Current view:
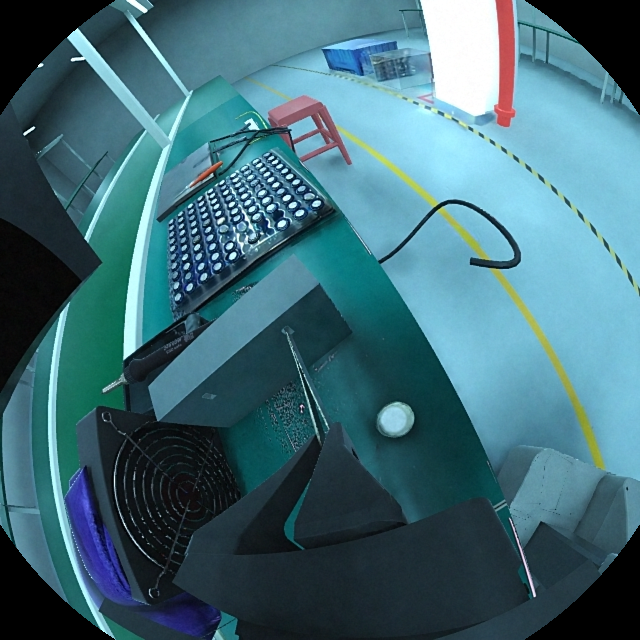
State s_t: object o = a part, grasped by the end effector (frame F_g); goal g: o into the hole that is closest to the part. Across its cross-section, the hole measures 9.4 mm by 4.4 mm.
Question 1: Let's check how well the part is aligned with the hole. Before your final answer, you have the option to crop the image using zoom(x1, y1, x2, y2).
zoom(230, 290, 330, 390)
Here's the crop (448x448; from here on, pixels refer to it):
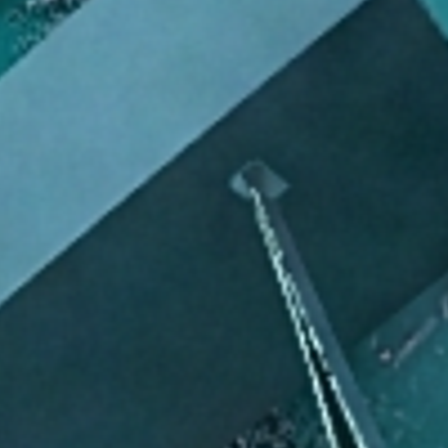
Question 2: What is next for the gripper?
Swing the part's back end 12 degrees to the right and 2 degrees nearer to the camera, pivoting on its leading end. Shift the part 5 mm further from the camera. Then slide it straight in.
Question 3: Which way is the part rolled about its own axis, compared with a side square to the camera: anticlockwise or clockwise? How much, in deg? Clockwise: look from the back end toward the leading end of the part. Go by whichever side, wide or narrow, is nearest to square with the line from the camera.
Hard to tell from this view: somewhere between 16 degrees clockwise and 23 degrees anticlockwise. A closer look or another angle would help.
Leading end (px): [262, 197]
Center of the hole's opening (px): [258, 184]
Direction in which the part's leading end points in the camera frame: [-0.36, -0.80, 0.47]
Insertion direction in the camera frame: [-0.54, -0.69, 0.49]
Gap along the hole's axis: 5 mm
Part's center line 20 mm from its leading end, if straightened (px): [345, 321]
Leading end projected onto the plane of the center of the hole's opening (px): [243, 169]
